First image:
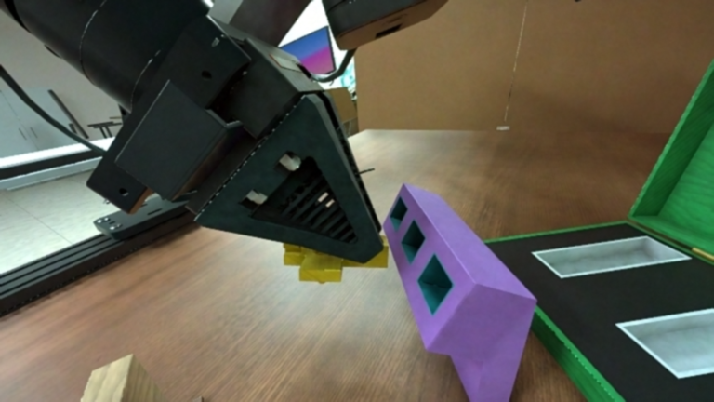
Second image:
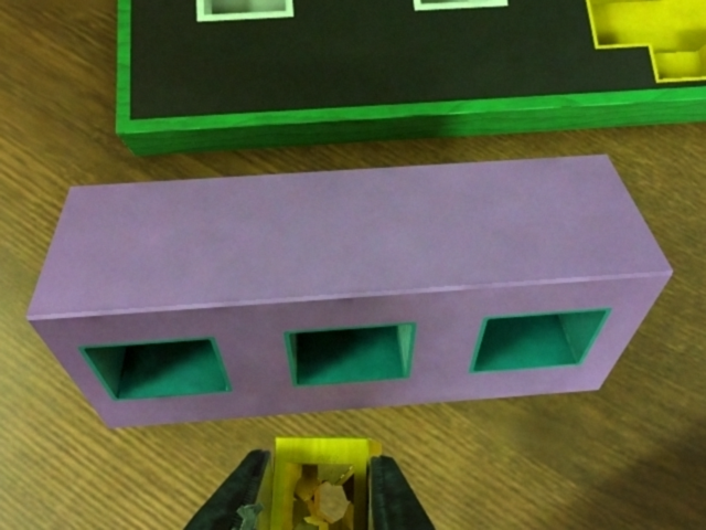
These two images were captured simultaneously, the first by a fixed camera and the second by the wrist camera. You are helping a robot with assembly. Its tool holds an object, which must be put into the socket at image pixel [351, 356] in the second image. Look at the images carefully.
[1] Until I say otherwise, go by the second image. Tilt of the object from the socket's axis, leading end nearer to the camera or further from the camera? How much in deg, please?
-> 20 degrees nearer
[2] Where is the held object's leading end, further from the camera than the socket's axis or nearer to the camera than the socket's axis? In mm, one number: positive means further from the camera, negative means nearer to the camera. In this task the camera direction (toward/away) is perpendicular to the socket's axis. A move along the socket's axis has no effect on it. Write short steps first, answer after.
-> The second image: leading end at [330, 439], socket at [351, 356]
The first image: leading end at [386, 251], socket at [412, 240]
Let g be the gap along the axis, d the offset away from the second image's camera, and s the offset to the right in the second image
s ≈ -4.5 mm
In the second image it looks 13.9 mm out along the axis: 0.85 g + 0.52 d + 0.01 s = 13.9
In the first image it looks 9.7 mm across the axis (down is positive): 0.89 d + 0.45 s = 9.7
Solving: g = 8.3 mm, d = 13.2 mm
Answer: 13.2
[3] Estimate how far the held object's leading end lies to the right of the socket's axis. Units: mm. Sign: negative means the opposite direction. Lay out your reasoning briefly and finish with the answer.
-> Leading end at [330, 439], socket at [351, 356]
Gap along the axis ≈ 8.3 mm
Pushed straight in, it lands at [328, 396]
Its miss has a component of 25.9 px to the left
Scale that way ≈ 5.69 px/mm
Offset = 25.9 / 5.69 = 4.6 mm
Answer: -4.6
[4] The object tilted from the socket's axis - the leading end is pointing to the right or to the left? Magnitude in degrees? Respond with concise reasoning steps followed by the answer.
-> Leading end at [330, 439]
10 mm back along its center line: [328, 500]
If it were straight, that would be at [334, 497]
The difference has a component of 6.5 px to the left
At about 6.01 px/mm, that's 6.5 / 6.01 = 1.1 mm
Its back end leans asin(1.1 / 10) = 6° that way, so its leading end points to the right
Answer: 6 degrees right
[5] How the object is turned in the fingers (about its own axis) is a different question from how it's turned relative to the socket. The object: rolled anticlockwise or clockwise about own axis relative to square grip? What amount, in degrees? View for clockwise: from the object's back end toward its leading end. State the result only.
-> 12 degrees anticlockwise
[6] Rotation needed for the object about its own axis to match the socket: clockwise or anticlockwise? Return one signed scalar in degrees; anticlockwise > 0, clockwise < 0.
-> -12
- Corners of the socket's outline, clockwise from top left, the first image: [413, 219], [425, 238], [410, 264], [401, 242]
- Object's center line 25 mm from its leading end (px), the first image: [342, 250]
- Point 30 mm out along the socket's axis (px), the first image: [360, 225]
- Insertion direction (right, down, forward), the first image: [0.92, 0.30, 0.24]
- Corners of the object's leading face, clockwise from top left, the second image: [274, 436], [368, 437], [381, 442], [297, 440]
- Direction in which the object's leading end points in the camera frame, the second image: [0.03, -0.94, 0.34]
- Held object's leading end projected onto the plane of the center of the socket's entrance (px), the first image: [399, 254]
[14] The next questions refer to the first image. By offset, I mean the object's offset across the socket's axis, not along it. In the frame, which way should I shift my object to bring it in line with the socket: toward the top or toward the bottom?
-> top
